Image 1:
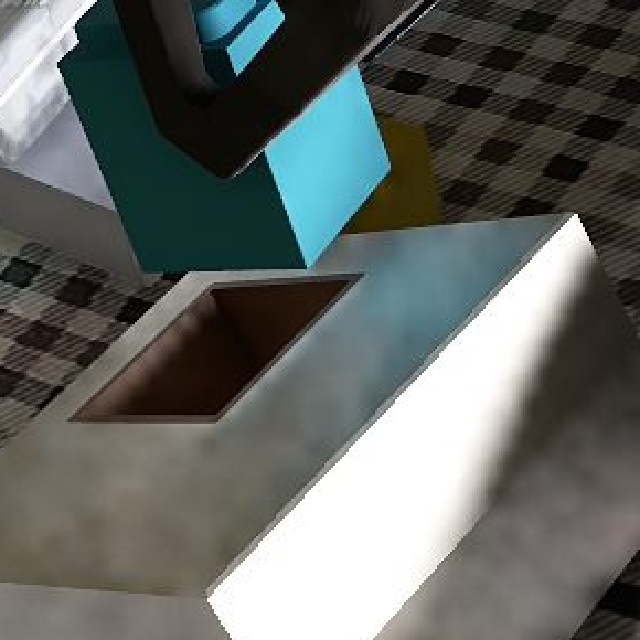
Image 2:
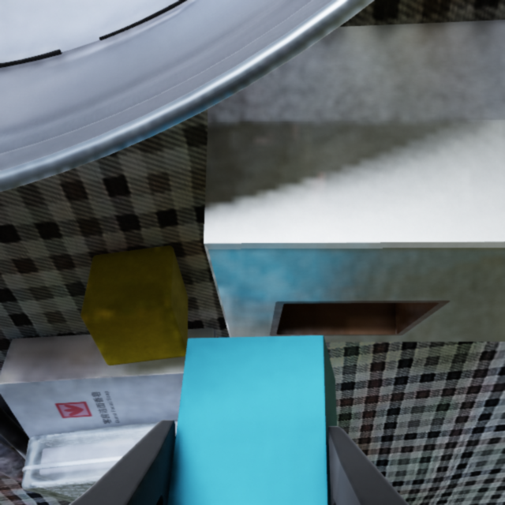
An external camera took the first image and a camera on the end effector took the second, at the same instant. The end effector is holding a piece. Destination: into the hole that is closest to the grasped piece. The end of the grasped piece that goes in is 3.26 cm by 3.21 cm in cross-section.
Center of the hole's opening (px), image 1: [214, 348]
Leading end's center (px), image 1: [267, 220]
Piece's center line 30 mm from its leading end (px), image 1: [209, 56]
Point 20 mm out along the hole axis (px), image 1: [153, 245]
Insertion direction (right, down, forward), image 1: [0.49, 0.79, 0.36]
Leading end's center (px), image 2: [266, 359]
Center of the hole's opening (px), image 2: [347, 320]
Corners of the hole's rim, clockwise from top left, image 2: [281, 303], [439, 302], [399, 334], [276, 334]
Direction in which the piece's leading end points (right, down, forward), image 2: [0.06, -0.86, 0.51]
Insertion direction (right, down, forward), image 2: [0.00, -0.94, 0.35]
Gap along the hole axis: 10.1 mm
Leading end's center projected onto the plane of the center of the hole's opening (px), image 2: [266, 320]
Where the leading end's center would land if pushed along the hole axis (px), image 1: [296, 271]
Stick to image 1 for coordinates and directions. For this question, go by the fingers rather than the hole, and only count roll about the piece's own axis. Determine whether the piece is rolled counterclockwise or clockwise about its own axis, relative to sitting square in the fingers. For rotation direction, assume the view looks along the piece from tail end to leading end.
Counterclockwise
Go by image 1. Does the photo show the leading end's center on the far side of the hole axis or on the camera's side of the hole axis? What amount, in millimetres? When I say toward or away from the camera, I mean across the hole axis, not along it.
Far side, 11.7 mm
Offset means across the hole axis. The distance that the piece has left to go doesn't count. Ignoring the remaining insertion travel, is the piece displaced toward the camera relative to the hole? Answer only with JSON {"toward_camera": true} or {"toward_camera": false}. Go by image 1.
{"toward_camera": false}
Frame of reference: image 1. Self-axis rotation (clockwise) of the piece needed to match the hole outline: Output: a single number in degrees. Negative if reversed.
13
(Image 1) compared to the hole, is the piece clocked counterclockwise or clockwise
counterclockwise
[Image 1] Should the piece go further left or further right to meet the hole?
left
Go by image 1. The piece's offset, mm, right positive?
17.7 mm
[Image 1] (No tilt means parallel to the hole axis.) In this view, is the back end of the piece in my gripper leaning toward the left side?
No
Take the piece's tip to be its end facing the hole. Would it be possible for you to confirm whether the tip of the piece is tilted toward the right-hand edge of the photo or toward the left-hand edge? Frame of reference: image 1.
It is tilted toward the left-hand edge.
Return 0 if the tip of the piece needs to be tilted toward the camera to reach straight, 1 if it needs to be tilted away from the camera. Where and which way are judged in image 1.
0
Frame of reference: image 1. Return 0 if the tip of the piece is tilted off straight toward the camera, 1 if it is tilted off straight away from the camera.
1
